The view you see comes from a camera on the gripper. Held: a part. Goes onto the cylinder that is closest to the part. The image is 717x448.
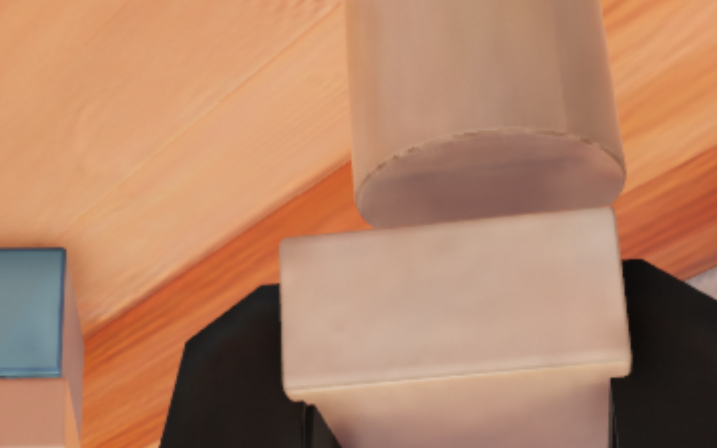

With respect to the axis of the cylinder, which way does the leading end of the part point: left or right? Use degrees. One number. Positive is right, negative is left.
1
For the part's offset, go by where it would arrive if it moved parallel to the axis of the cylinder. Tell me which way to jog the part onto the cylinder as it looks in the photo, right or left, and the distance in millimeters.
Right, 3.9 millimeters
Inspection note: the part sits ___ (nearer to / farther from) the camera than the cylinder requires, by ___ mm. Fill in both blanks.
Nearer to, 9.0 mm
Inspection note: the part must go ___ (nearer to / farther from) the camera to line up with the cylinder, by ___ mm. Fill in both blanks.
Farther from, 9.0 mm
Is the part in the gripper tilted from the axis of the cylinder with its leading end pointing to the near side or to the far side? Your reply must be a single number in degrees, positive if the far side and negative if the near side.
0
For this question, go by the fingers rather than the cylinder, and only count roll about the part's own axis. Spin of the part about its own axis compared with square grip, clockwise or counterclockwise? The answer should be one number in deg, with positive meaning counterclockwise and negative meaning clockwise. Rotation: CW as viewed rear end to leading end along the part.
1
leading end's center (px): (459, 276)
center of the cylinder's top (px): (490, 196)
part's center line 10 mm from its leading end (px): (466, 375)
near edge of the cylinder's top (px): (486, 133)
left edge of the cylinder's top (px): (354, 210)
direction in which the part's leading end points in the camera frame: [-0.05, -0.91, 0.42]
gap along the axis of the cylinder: 12.4 mm
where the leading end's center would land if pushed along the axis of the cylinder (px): (449, 162)
